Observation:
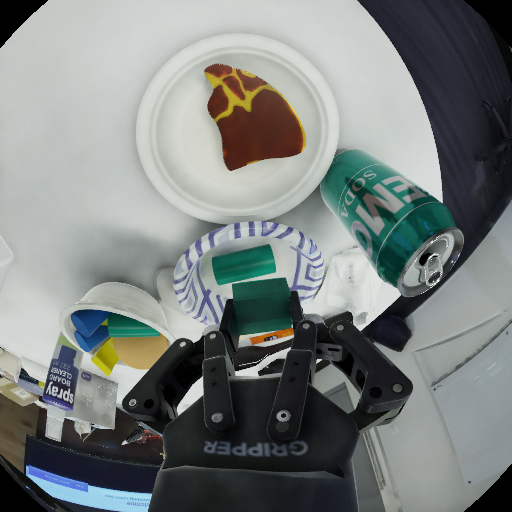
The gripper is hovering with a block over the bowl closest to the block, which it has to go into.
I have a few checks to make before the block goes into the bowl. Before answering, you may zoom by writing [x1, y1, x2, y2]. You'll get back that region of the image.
[70, 140, 380, 450]
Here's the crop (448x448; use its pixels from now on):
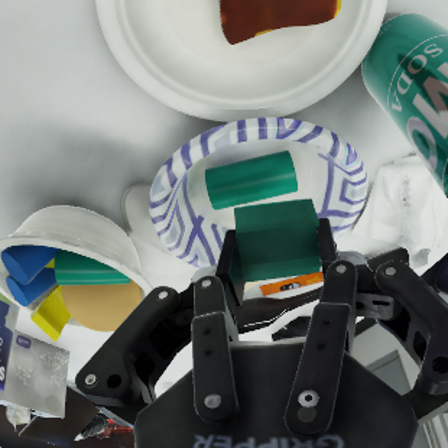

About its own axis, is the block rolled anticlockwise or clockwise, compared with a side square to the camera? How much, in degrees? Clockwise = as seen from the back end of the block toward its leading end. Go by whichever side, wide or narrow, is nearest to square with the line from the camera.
5.3° clockwise

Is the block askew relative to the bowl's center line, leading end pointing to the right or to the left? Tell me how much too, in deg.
1.0° right

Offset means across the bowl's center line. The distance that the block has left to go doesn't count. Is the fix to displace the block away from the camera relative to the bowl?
Yes

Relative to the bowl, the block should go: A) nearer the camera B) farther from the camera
B

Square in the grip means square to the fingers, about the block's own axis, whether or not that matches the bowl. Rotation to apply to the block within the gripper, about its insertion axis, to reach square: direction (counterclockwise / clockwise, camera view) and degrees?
counterclockwise, 8.6°

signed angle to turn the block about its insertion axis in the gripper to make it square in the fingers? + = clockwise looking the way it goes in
-8.6°

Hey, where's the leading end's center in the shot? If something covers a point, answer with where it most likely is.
[271, 212]

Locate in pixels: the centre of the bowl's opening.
[263, 216]

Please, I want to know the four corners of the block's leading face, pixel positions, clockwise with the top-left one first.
[234, 205], [306, 196], [304, 218], [238, 227]

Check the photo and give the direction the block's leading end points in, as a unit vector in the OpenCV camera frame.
[-0.14, -0.64, 0.75]

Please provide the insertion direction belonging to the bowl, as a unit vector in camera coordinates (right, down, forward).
[-0.15, -0.65, 0.75]

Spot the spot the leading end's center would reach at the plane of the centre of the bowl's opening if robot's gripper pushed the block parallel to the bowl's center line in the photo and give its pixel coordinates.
[265, 185]
